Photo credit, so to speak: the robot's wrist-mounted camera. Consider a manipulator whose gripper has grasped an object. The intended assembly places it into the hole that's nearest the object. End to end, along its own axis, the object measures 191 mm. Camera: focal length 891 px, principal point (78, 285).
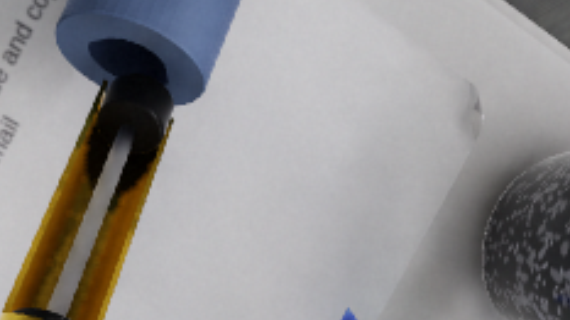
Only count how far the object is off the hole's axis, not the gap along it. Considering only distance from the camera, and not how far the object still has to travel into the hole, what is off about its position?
It is too far from the camera
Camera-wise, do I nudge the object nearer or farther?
nearer
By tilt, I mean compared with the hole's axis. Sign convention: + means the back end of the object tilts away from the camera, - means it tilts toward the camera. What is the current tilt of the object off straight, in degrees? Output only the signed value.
-23
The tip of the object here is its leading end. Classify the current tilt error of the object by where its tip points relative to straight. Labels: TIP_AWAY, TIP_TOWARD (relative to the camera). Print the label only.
TIP_AWAY
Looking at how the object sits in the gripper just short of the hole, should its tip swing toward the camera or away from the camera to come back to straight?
Its tip should swing 23° toward the camera.
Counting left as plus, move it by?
5 mm
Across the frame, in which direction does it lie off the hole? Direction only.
right
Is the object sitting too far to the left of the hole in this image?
No
